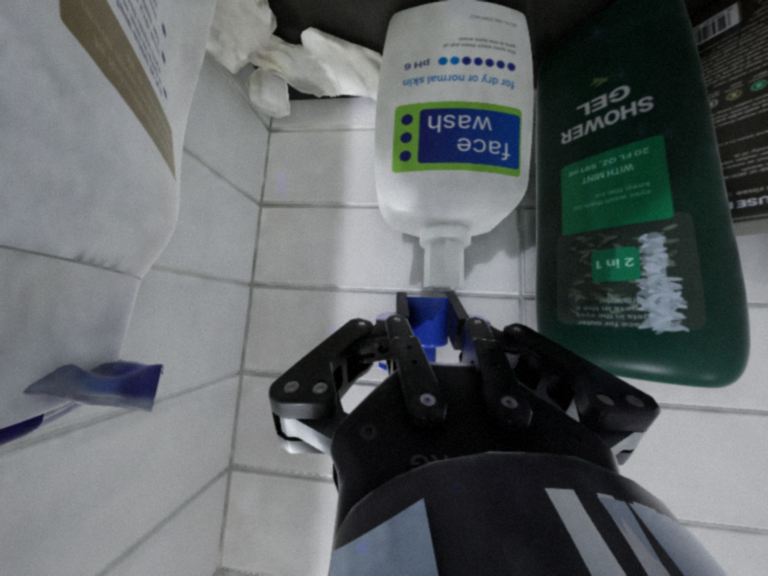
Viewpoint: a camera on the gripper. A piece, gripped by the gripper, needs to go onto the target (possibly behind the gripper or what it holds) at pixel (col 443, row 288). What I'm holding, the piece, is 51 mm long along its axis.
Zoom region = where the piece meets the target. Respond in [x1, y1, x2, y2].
[360, 250, 500, 390]
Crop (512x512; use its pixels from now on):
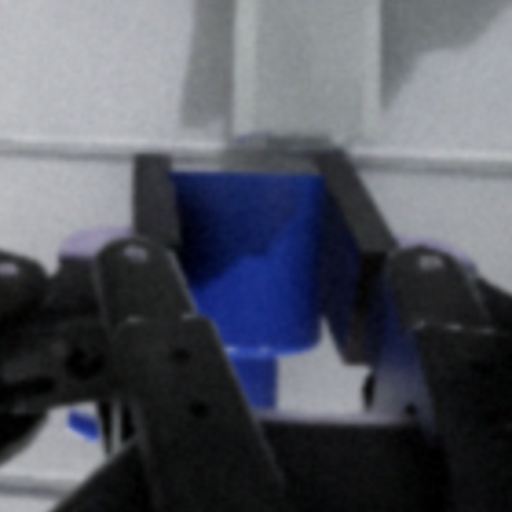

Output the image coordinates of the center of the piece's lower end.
[243, 173]

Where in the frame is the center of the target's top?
[304, 141]

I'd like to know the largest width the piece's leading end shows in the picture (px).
163 px

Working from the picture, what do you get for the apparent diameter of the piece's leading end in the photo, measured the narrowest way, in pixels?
2 px

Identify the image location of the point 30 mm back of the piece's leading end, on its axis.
[239, 335]

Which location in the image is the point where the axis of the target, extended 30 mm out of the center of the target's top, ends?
[300, 313]

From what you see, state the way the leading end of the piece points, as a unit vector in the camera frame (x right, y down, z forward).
[0.03, -1.00, 0.04]

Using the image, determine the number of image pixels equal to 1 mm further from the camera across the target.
0.7

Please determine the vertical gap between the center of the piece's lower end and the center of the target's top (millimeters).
5.4 mm

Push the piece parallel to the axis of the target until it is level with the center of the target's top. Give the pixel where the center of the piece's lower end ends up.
[244, 144]

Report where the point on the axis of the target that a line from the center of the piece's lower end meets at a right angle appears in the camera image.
[303, 171]

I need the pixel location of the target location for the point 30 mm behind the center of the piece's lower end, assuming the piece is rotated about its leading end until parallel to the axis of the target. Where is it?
[238, 337]

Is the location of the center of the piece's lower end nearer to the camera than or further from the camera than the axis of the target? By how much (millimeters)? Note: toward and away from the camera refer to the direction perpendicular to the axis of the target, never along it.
Hard to tell from this view: somewhere between 1.0 mm further and 21.0 mm further. I'd look again from closer, or from another side.

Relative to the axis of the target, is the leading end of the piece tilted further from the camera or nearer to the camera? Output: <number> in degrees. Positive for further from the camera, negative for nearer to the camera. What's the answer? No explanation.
-5
